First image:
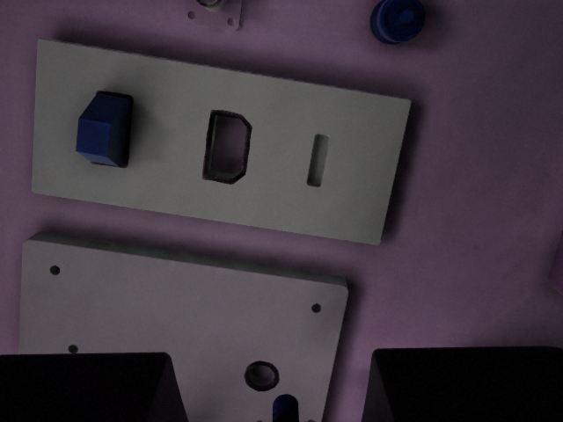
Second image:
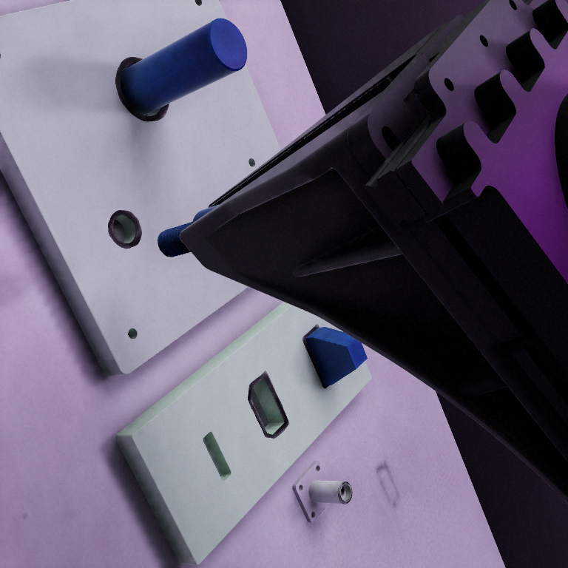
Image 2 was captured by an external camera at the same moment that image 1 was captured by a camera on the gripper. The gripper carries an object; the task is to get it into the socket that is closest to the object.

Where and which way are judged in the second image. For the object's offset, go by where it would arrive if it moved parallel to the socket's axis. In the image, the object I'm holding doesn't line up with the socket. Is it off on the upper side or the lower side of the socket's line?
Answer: lower

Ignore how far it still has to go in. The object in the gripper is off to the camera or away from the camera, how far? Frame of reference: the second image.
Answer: To the camera, 6 mm.

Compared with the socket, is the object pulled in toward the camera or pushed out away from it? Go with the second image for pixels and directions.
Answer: Pulled in
